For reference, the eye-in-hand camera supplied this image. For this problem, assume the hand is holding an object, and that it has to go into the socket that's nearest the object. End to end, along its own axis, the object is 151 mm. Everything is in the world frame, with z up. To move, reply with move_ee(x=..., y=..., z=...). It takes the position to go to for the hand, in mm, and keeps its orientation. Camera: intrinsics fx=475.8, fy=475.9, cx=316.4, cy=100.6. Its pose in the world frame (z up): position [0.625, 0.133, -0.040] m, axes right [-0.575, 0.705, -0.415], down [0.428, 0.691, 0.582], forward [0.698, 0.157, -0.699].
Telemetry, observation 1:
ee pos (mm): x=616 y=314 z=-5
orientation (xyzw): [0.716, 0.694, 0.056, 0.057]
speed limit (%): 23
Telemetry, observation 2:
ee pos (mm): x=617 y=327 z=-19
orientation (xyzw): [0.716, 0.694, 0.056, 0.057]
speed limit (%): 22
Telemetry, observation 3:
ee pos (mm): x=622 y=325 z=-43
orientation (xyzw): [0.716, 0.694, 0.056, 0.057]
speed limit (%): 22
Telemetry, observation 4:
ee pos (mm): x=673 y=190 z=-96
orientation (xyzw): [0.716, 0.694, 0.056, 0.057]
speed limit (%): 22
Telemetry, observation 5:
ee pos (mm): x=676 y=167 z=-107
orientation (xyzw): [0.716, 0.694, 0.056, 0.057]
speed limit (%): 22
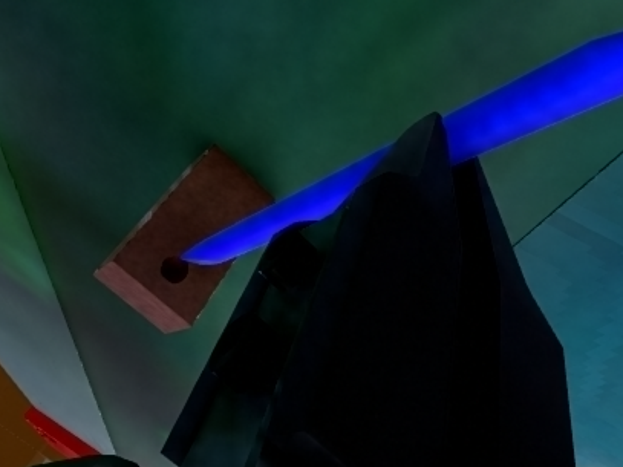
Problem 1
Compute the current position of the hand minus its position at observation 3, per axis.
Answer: x=54 y=-158 z=-64
